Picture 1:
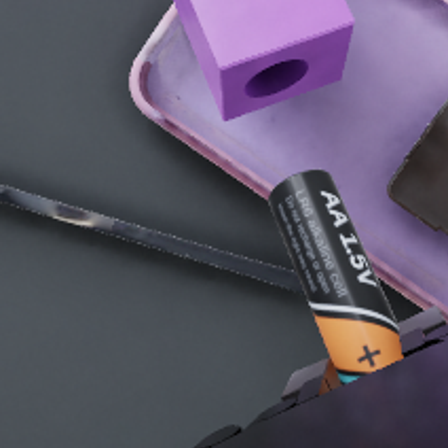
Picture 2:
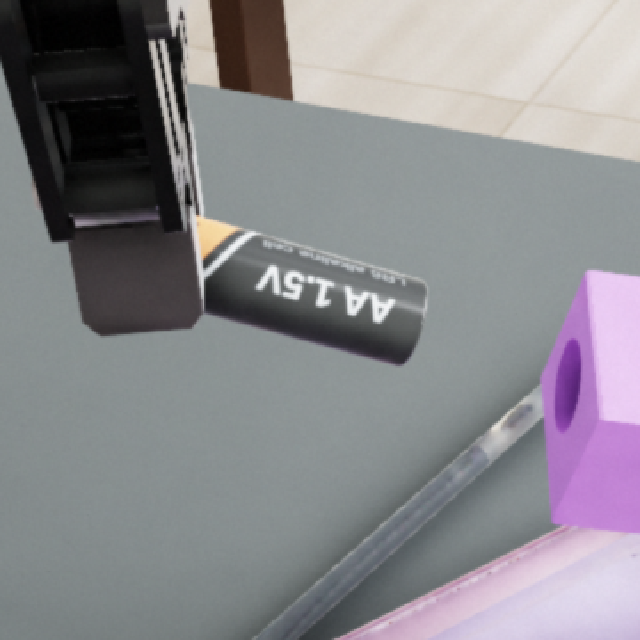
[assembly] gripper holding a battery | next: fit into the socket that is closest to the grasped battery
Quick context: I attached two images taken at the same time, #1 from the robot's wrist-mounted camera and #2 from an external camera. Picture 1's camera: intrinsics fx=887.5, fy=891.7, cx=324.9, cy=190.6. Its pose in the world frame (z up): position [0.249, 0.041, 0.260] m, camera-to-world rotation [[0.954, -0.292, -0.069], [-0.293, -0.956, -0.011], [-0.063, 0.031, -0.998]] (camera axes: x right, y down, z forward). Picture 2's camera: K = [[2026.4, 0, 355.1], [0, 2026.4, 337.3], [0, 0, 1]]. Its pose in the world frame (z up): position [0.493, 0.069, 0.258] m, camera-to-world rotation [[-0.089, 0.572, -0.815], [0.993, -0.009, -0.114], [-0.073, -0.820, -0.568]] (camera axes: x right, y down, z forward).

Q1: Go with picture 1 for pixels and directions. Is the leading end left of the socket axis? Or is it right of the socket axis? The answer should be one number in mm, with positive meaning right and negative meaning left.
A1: -4.8
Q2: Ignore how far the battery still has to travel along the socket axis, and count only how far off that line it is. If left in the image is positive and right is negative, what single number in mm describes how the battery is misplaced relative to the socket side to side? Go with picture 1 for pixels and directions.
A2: +4.8 mm
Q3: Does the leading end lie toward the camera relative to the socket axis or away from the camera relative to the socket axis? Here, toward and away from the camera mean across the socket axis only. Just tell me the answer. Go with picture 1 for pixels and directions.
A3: toward
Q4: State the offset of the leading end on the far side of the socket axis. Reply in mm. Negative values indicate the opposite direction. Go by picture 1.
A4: -4.5
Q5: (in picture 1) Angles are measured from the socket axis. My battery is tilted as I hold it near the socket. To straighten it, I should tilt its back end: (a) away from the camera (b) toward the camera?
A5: a
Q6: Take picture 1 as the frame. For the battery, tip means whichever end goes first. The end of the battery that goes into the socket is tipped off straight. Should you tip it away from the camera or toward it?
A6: toward
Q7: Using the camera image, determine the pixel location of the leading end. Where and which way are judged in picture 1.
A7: x=299, y=186
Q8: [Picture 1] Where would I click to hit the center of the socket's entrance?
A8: x=276, y=78
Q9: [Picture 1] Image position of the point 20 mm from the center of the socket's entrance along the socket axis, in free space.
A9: x=312, y=159
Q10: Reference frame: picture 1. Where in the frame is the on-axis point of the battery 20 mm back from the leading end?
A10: x=335, y=271
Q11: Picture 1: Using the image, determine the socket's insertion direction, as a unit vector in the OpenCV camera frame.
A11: [-0.39, -0.88, 0.26]
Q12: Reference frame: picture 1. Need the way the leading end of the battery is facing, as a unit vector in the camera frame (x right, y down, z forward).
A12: [-0.37, -0.83, 0.42]
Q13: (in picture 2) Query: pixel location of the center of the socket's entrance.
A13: x=567, y=385
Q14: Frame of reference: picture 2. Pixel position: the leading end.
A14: x=414, y=324
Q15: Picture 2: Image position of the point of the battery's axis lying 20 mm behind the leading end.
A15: x=293, y=290
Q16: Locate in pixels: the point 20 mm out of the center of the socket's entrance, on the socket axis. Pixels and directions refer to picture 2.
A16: x=444, y=370
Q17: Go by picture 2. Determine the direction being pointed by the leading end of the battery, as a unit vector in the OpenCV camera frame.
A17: [0.94, 0.26, 0.24]
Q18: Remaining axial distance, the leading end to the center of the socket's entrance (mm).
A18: 25.5 mm
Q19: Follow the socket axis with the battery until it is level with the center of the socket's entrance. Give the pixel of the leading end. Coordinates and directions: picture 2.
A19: x=571, y=344
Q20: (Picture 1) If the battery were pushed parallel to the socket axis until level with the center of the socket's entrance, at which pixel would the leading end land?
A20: x=252, y=80
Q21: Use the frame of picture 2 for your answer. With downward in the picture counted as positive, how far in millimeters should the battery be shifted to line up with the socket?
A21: +6.5 mm
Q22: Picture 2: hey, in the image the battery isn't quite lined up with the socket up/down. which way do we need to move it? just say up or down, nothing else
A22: down
